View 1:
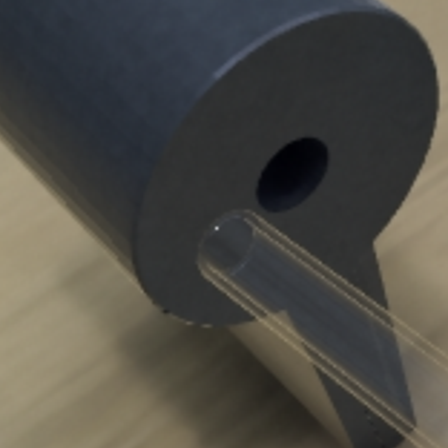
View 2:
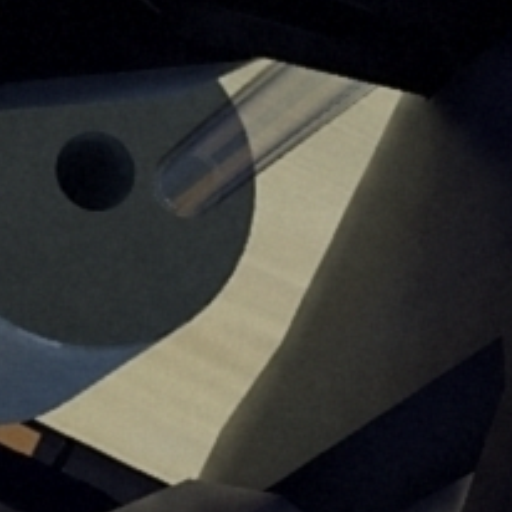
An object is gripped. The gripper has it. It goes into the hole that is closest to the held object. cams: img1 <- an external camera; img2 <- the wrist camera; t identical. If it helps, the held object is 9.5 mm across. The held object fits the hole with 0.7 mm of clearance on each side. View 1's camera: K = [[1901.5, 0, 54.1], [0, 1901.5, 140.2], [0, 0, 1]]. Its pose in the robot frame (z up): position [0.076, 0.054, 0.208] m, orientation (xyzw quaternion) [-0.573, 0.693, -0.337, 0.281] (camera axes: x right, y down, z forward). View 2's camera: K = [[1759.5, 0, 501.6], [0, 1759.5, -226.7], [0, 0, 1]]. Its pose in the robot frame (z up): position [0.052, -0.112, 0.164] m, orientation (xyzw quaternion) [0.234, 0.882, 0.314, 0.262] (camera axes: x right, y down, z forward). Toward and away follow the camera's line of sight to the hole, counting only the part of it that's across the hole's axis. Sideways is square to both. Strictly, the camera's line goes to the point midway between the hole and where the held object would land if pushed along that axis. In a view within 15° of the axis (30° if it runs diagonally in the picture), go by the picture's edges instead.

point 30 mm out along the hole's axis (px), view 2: (181, 92)
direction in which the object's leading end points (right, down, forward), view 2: [-0.44, 0.42, 0.79]
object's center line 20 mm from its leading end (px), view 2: (235, 143)
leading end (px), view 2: (187, 182)
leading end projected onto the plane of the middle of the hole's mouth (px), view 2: (180, 187)

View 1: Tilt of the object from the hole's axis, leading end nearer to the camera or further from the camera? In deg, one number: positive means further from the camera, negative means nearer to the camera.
+3

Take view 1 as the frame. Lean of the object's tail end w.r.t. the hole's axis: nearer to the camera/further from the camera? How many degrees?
3 degrees nearer
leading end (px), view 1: (227, 243)
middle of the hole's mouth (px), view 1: (292, 175)
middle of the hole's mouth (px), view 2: (95, 170)
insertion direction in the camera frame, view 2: [-0.51, 0.47, 0.72]

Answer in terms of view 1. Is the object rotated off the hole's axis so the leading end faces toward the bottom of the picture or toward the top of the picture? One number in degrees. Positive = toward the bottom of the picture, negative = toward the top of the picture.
+5

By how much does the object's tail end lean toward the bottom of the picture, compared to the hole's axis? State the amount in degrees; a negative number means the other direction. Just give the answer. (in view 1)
-5
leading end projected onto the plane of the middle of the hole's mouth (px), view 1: (216, 232)
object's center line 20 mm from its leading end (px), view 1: (336, 327)

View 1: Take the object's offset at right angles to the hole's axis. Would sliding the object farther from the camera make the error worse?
No
